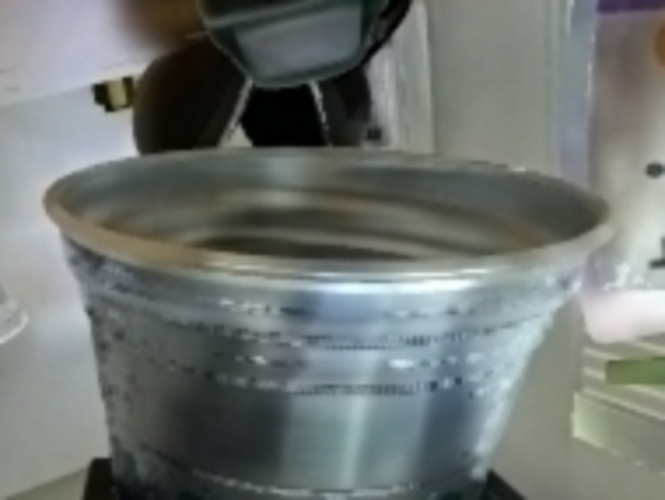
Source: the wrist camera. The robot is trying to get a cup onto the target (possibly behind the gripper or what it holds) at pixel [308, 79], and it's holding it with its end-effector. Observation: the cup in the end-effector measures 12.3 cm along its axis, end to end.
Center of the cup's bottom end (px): x=311, y=183
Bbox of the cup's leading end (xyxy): [44, 144, 619, 263]
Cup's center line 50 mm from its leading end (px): x=290, y=422
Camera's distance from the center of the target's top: 12.7 cm
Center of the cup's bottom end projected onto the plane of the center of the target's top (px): x=297, y=81
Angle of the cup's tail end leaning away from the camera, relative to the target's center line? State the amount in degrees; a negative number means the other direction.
+2
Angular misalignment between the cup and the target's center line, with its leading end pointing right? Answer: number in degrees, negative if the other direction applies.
+13
